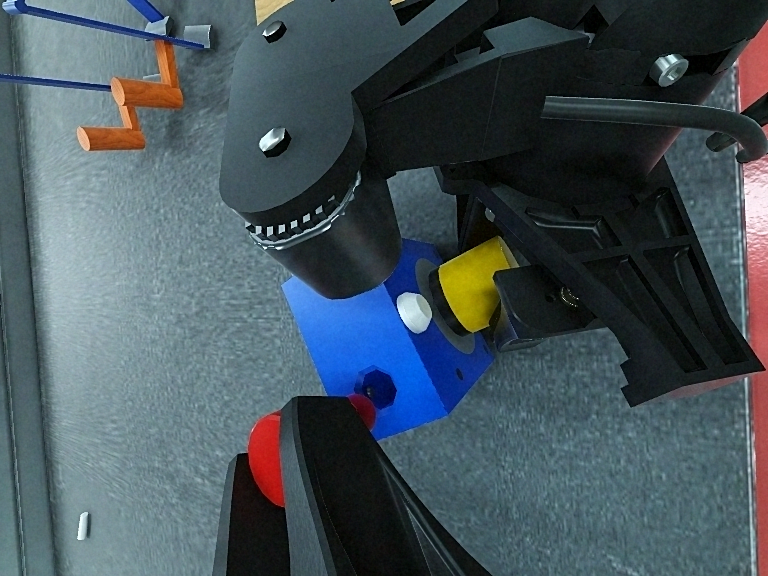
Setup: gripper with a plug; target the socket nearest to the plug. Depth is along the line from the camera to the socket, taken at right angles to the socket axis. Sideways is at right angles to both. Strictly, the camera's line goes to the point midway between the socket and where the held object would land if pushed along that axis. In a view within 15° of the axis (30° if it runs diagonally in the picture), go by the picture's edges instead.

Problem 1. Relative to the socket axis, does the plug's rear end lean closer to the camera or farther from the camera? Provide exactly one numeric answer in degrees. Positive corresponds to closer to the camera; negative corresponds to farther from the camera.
-1
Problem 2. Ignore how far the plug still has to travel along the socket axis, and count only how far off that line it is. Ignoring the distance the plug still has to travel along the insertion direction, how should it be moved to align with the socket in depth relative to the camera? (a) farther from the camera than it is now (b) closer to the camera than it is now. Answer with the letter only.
a
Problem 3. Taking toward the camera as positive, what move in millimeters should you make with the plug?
-2.6 mm
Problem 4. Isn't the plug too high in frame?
No
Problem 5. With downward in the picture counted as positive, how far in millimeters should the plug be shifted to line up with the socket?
-4.0 mm
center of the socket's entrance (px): [376, 391]
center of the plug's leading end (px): [363, 411]
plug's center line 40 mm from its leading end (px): [286, 456]
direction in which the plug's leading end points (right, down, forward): [0.51, -0.02, 0.86]
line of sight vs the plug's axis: 40 degrees
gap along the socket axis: 17.7 mm
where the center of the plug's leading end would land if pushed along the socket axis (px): [385, 396]
